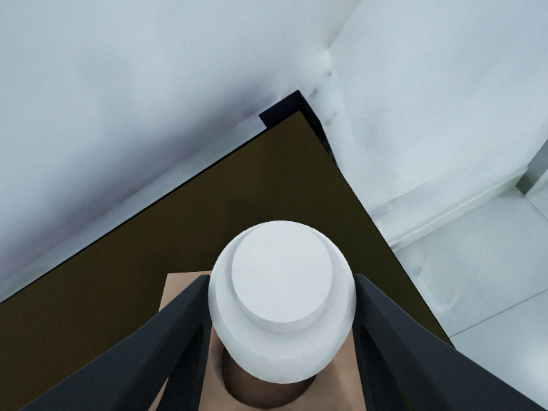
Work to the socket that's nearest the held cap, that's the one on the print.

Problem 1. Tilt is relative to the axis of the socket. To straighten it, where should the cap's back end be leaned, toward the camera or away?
It should be leaned away from the camera.

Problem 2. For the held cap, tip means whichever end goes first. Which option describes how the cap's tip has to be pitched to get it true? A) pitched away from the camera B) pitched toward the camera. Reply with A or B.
B

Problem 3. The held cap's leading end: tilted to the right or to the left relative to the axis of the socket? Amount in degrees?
Left, 1.1 degrees
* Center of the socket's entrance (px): x=266, y=340
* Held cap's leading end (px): x=281, y=305
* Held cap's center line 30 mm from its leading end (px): x=280, y=272
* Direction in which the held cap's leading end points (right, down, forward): [0.03, 0.55, 0.83]
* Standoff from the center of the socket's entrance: 30.4 mm
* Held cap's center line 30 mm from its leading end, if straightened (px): x=274, y=255
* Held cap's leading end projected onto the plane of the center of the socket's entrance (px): x=286, y=339
